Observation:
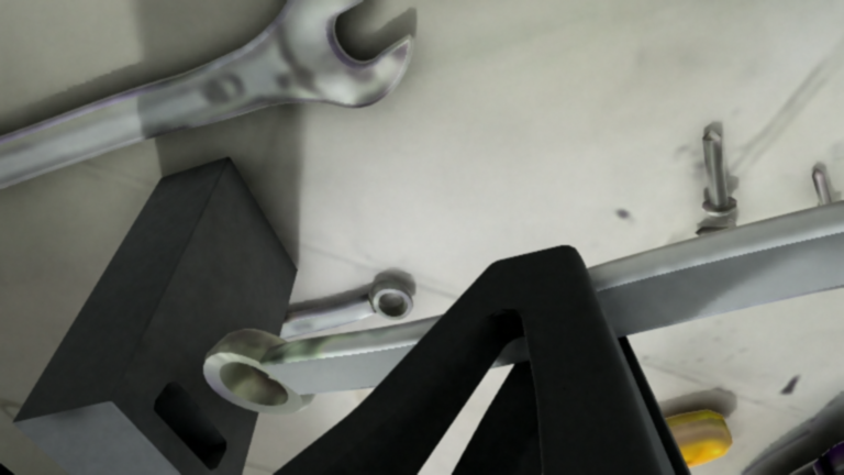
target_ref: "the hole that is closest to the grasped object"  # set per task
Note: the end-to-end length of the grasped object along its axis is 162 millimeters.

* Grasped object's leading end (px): (223, 380)
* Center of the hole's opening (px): (193, 425)
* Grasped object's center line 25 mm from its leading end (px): (310, 360)
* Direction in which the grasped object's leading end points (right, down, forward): [-0.83, 0.25, 0.49]
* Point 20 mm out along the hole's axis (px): (277, 408)
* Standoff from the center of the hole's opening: 7 mm
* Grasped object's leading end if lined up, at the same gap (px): (223, 419)
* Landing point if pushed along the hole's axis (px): (193, 386)
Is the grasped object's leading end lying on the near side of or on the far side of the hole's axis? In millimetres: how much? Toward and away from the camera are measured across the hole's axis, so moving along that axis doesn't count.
2 mm to the far side
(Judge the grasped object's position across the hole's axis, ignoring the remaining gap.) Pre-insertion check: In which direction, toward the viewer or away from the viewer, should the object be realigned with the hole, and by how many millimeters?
Toward the viewer, 2 mm
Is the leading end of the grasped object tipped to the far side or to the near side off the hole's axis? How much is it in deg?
16° to the far side
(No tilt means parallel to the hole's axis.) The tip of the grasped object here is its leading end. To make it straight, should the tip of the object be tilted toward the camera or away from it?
The tip should be tilted 16° toward the camera.
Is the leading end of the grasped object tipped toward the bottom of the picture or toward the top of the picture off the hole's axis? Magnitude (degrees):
0°
